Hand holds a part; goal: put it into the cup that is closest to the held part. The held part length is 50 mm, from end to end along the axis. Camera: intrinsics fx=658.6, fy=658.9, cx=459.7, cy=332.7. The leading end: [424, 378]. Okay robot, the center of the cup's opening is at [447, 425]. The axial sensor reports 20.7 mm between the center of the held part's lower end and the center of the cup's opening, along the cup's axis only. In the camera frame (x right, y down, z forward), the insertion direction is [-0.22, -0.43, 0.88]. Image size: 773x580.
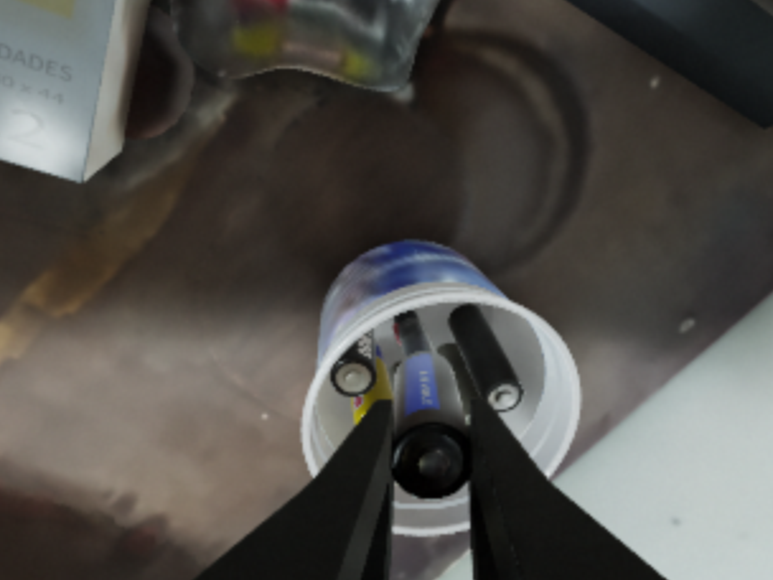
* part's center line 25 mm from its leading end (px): [427, 414]
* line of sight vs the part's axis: 16.5 degrees
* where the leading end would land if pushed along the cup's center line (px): [410, 340]
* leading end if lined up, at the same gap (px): [464, 469]
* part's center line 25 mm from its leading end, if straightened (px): [446, 438]
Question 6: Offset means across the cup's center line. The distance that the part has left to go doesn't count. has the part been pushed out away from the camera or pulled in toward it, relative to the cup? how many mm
pulled in toward the camera, 29.9 mm
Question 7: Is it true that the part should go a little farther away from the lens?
Yes
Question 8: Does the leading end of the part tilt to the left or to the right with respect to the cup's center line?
right
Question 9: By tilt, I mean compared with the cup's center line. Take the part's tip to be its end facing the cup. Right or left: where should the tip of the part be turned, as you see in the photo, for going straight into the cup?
left
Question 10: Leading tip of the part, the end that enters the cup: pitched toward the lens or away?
Away
